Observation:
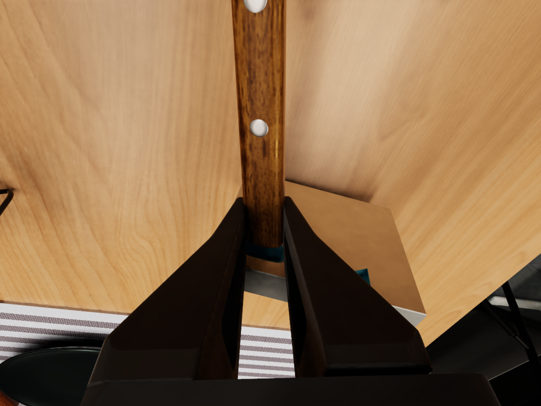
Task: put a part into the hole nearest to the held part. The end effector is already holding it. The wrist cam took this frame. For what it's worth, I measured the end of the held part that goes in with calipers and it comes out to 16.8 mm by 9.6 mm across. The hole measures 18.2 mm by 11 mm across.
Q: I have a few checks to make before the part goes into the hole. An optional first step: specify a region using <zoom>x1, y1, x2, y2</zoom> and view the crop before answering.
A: <zoom>210, 130, 350, 270</zoom>
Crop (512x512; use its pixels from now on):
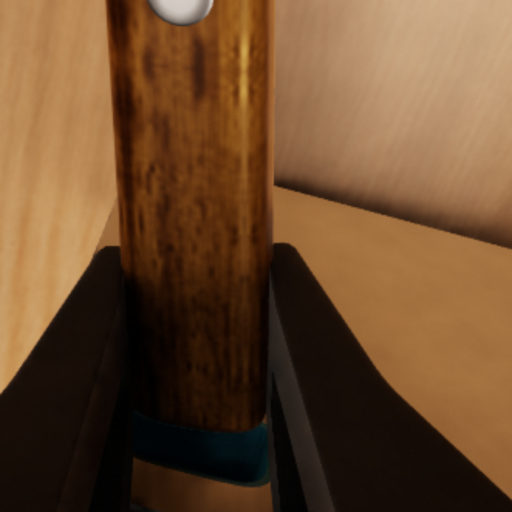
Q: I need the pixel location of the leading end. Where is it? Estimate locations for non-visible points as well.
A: (201, 412)
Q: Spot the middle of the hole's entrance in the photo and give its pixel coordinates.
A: (197, 437)
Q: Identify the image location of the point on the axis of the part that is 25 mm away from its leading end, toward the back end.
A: (197, 252)
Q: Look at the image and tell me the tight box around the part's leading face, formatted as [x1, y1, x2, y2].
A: [142, 385, 260, 441]
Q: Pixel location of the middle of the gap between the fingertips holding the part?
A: (197, 284)
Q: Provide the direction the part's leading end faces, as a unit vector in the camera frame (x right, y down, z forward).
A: [0.01, 0.78, 0.62]
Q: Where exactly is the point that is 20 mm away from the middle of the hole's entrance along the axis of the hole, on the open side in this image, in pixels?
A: (234, 318)
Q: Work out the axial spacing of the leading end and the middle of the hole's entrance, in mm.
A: 2.7
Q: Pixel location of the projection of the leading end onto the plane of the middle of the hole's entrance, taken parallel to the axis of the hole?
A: (196, 427)
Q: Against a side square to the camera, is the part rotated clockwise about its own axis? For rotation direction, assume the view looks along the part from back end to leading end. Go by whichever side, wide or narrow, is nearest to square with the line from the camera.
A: yes
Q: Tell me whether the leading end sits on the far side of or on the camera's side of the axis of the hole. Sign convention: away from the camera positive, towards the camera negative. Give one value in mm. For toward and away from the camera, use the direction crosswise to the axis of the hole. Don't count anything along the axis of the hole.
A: 1.7
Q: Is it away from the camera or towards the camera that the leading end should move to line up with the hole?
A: towards
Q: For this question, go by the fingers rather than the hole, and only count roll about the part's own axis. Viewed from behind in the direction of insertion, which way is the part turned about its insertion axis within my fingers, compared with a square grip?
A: Clockwise
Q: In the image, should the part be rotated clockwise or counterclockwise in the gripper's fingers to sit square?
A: counterclockwise
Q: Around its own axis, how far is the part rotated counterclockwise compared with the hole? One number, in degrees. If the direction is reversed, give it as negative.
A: -3
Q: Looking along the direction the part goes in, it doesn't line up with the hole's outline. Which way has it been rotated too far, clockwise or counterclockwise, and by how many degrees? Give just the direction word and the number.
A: clockwise 3
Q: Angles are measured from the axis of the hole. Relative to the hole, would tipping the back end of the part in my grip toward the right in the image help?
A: Yes
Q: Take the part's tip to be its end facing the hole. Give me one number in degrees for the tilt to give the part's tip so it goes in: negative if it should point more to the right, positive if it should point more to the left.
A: +13°
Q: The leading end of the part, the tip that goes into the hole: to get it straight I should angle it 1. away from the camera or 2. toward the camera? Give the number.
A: 2
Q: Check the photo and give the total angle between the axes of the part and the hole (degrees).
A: 13
